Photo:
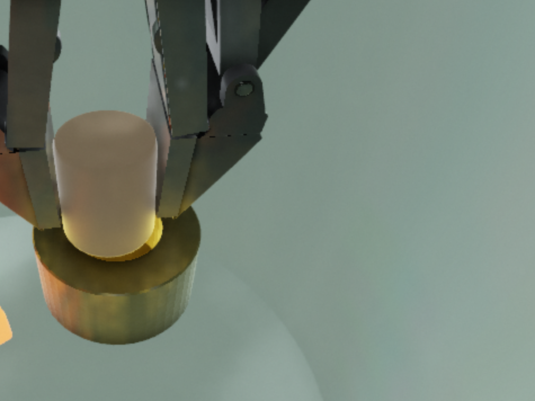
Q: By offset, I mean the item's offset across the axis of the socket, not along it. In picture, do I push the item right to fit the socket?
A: Yes
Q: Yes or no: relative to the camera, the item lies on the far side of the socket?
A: No
